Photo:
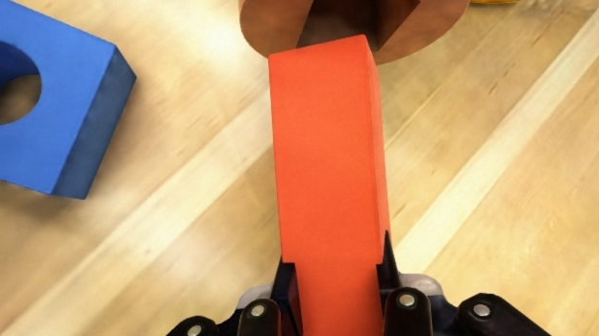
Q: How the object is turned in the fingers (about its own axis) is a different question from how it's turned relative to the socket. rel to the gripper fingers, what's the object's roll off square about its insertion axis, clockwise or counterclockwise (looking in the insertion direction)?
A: counterclockwise
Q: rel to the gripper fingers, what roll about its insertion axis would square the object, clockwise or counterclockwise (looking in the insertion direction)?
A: clockwise
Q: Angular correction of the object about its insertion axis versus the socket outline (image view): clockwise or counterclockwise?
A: clockwise
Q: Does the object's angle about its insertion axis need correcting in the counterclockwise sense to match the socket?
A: No.
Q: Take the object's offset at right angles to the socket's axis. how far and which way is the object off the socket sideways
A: 11.2 mm left
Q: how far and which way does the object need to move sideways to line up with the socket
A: 11.2 mm right
